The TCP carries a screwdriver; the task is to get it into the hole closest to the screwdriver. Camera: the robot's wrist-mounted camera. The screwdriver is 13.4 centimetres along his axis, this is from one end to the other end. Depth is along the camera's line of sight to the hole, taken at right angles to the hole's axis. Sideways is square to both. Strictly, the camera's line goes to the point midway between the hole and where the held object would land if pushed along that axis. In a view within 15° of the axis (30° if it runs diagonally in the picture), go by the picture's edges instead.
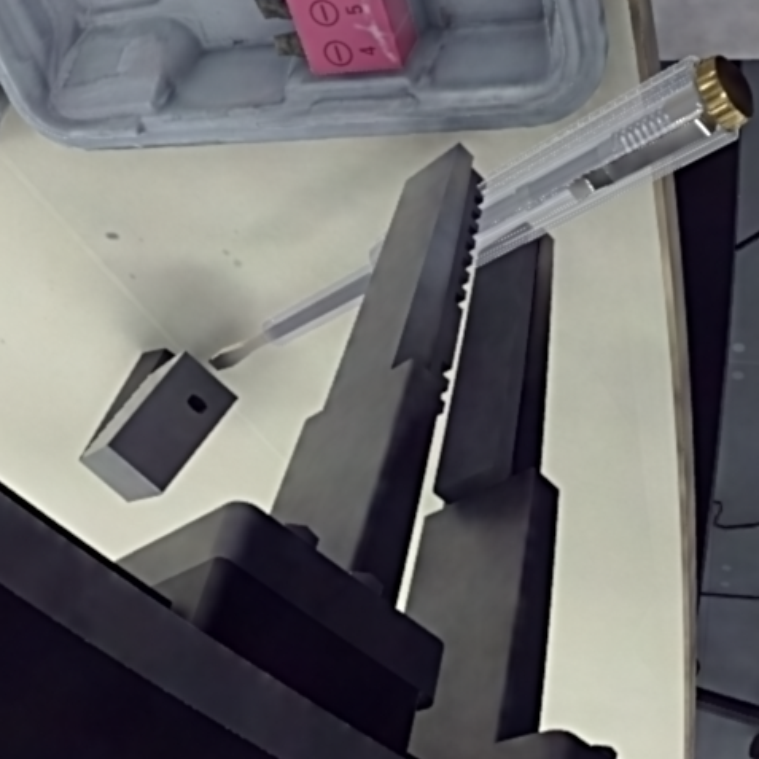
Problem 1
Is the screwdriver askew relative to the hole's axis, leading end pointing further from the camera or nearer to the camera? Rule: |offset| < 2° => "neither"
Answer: nearer
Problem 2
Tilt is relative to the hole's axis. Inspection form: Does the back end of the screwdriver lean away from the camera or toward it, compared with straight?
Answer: The back end leans 18° away from the camera.
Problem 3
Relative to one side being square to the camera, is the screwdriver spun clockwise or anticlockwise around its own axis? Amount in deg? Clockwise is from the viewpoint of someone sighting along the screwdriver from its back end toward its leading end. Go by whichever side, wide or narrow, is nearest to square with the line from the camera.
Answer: 22° anticlockwise
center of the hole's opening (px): (197, 404)
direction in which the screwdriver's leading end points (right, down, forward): [-0.60, 0.32, 0.74]
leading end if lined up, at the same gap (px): (216, 394)
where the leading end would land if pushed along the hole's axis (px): (194, 377)
